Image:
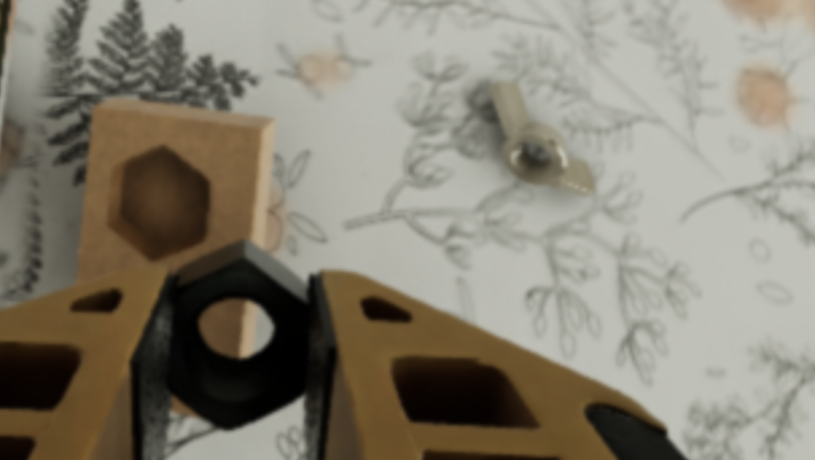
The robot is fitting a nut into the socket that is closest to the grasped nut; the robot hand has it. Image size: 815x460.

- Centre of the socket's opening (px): [158, 203]
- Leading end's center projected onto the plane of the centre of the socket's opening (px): [283, 229]
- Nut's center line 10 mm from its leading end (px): [235, 344]
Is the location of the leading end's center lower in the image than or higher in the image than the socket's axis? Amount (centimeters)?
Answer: 0.34 cm lower
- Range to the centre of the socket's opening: 14.0 cm
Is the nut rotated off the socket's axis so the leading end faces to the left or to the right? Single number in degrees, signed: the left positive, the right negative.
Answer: 12
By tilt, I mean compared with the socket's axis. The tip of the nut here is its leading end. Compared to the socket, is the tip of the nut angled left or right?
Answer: Left.
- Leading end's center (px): [237, 314]
